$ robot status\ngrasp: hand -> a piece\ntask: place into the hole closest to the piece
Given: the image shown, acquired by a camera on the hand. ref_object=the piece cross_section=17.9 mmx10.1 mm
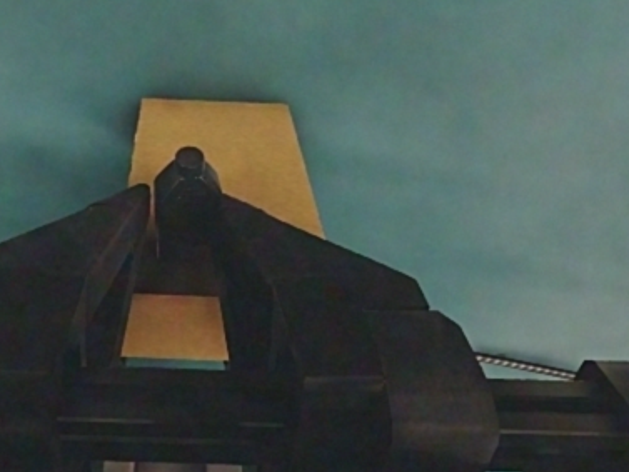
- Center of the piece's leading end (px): [185, 234]
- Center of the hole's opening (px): [195, 244]
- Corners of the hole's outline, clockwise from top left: [158, 225], [232, 228], [235, 264], [155, 261]
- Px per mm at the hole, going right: 3.3
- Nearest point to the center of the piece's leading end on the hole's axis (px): [195, 235]
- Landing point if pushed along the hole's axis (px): [184, 243]
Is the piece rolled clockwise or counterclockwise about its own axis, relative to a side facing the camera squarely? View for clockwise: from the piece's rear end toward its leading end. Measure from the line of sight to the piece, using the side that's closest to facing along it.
Counterclockwise
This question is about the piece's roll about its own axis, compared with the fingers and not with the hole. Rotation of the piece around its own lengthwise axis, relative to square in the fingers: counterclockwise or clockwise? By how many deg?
10° counterclockwise
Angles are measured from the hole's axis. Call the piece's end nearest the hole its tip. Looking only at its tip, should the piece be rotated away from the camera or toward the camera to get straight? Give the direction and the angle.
Toward the camera, 13°
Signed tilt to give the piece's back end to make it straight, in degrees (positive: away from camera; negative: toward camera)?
+13°
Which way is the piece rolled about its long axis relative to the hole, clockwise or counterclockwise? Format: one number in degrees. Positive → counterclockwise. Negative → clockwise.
11
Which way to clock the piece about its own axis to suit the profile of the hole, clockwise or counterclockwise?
Clockwise
